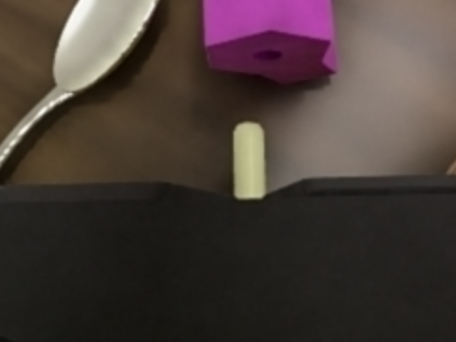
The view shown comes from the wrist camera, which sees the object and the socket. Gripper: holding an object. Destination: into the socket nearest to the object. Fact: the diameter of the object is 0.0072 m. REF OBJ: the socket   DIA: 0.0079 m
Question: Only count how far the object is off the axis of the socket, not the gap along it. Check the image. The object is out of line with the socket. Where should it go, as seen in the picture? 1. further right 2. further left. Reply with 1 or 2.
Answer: 1
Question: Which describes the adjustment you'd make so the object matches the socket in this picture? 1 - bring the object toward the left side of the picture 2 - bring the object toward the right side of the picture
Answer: 2
